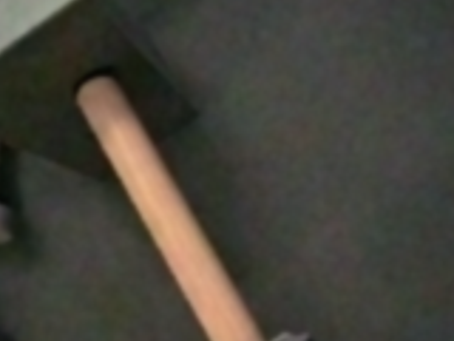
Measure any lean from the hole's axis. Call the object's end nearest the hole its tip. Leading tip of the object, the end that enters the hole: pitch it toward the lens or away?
Toward the lens

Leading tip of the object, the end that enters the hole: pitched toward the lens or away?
Away

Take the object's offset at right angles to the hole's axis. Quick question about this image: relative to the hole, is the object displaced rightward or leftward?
It's displaced leftward.

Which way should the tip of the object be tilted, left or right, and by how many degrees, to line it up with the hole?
Left, 2 degrees

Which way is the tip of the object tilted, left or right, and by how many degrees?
Right, 2 degrees
